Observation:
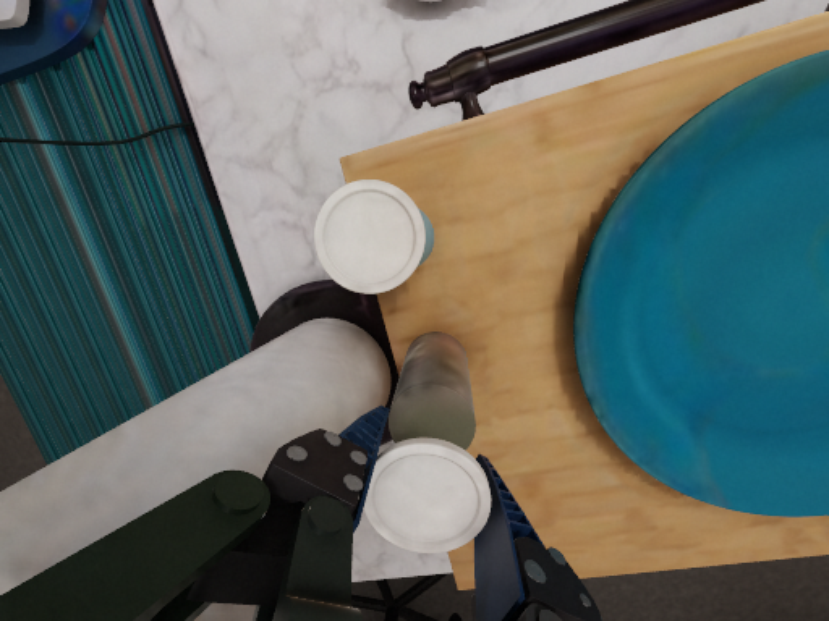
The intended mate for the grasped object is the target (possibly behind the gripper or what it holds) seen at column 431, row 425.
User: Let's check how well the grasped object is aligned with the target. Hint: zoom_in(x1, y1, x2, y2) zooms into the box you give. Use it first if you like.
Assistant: zoom_in(320, 340, 560, 580)
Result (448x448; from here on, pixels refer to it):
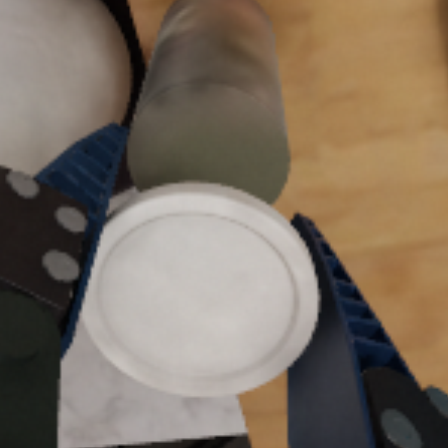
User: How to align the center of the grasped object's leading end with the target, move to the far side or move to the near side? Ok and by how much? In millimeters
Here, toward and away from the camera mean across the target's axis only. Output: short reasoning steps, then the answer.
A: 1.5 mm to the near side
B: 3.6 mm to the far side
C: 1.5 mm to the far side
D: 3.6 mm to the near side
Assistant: Leading end at (197, 281), target at (207, 159)
Gap along the axis ≈ 35.0 mm
Pushed straight on, it lands at (207, 172)
Its miss has a component of 13.8 px to the far side
Scale that way ≈ 3.8 px/mm
Offset = 13.8 / 3.8 = 3.6 mm
Answer: D
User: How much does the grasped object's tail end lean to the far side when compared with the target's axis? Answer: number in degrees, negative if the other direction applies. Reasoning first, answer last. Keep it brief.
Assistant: Leading end at (197, 281)
10 mm back along its center line: (194, 324)
If it were straight, that would be at (193, 324)
The difference has a component of 0.1 px to the near side
At about 4.97 px/mm, that's 0.1 / 4.97 = 0.0 mm
Its tail end leans asin(0.0 / 10) = 0° that way
Answer: 0
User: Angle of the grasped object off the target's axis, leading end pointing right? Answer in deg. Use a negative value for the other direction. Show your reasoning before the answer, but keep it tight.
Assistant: Leading end at (197, 281)
10 mm back along its center line: (194, 324)
If it were straight, that would be at (193, 324)
The difference has a component of 0.7 px right
At about 6.01 px/mm, that's 0.7 / 6.01 = 0.1 mm
Its tail end leans asin(0.1 / 10) = 1° that way, so its leading end points left
Answer: -1
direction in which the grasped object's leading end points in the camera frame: [0.09, -0.22, 0.97]
